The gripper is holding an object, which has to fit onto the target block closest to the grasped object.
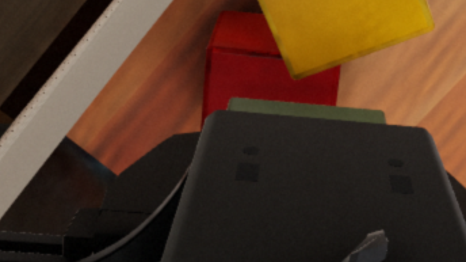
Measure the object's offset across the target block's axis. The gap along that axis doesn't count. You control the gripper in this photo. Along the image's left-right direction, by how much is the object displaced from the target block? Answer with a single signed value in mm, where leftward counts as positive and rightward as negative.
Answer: -7.9 mm
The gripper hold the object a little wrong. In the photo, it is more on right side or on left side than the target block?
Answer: Right side
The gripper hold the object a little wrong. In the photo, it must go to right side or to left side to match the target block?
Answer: Left side
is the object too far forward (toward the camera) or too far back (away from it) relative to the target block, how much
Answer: too far forward, 2.8 mm
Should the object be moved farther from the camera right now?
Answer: Yes
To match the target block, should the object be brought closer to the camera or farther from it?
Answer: Farther
